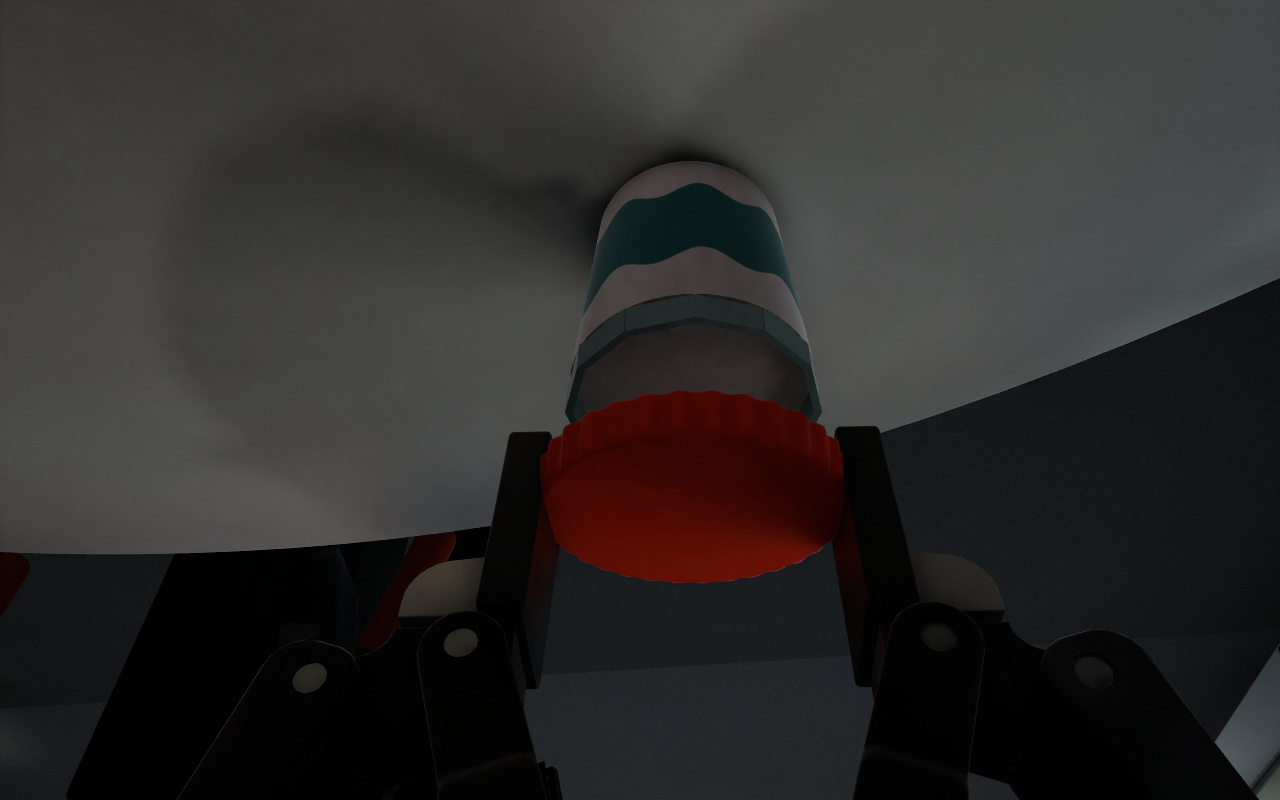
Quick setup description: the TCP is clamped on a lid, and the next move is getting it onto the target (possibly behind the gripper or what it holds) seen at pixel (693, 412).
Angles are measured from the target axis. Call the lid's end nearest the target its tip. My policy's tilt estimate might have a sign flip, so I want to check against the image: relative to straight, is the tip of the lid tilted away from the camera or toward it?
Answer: The tip is tilted toward the camera.
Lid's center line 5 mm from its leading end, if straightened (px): [692, 501]
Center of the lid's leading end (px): [691, 477]
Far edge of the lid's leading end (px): [693, 547]
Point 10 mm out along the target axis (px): [694, 455]
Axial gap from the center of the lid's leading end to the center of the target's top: 15 mm
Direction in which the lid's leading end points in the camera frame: [0.02, -0.81, 0.58]
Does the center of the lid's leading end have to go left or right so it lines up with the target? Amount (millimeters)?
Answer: Right, 1 mm
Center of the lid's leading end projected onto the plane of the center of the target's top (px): [690, 413]
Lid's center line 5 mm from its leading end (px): [692, 503]
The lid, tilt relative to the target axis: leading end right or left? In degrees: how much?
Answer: 0°
